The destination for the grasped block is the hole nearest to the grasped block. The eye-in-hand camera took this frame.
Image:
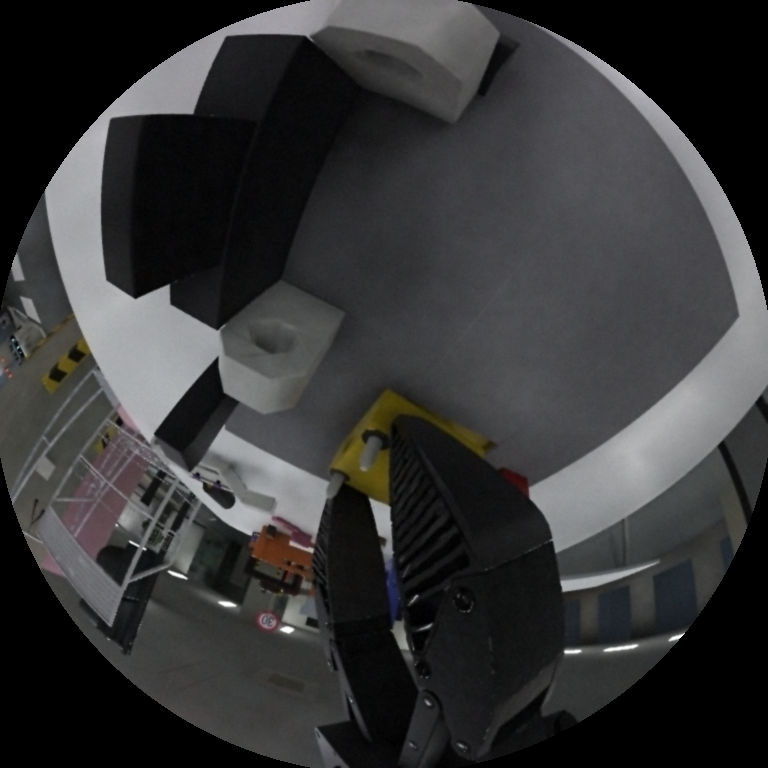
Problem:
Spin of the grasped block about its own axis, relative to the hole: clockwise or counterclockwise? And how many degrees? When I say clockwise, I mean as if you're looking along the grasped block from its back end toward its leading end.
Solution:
1° clockwise
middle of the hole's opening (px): [425, 450]
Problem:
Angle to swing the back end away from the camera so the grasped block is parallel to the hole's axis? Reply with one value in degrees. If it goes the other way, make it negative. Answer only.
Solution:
2
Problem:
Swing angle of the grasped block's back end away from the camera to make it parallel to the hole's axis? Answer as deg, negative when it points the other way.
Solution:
2
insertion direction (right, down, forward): [0.19, -0.66, 0.73]
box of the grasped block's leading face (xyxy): [343, 386, 484, 485]
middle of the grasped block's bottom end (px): [407, 445]
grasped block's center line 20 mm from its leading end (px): [394, 485]
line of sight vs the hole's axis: 56°
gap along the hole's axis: 0.5 cm
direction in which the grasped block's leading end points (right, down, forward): [0.30, -0.62, 0.73]
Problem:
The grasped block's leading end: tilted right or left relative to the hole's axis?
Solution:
right
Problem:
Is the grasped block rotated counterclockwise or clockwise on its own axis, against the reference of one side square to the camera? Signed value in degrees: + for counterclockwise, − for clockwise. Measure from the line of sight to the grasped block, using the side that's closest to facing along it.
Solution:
-22
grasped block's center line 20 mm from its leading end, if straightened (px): [400, 487]
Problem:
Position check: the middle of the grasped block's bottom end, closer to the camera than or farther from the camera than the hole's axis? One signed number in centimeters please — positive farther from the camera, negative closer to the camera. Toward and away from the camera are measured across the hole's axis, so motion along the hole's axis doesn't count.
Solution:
-1.0
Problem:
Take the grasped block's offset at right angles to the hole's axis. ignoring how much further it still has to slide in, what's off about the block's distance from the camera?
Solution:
it's too close
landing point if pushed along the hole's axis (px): [409, 435]
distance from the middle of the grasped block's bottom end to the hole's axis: 1.3 cm
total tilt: 7°
